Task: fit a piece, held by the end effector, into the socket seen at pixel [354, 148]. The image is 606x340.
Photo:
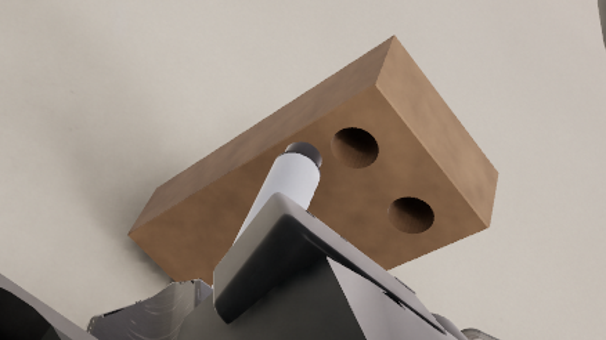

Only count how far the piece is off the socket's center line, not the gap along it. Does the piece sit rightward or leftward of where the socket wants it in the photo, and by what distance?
Leftward, 8.8 mm
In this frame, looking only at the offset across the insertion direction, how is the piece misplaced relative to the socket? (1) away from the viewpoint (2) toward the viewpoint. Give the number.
2
